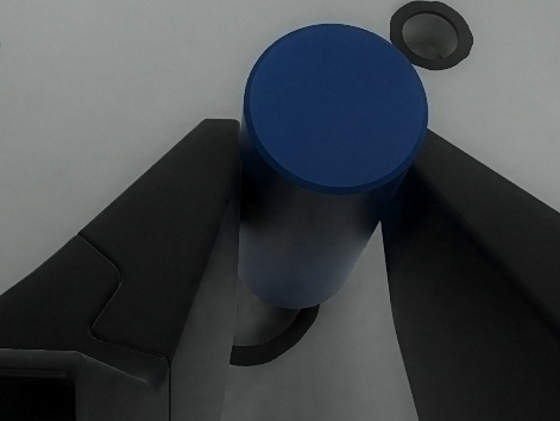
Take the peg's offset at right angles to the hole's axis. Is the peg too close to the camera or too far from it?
Too far

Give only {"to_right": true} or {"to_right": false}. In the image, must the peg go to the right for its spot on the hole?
{"to_right": false}

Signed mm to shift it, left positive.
5.5 mm

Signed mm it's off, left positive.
-5.5 mm

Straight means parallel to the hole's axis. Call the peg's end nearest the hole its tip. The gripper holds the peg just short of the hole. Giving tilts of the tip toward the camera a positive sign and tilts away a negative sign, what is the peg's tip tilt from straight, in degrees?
-4°

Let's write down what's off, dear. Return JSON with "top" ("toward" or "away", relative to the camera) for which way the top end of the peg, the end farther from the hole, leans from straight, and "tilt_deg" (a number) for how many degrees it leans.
{"top": "toward", "tilt_deg": 4}

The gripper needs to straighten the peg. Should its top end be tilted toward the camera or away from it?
away
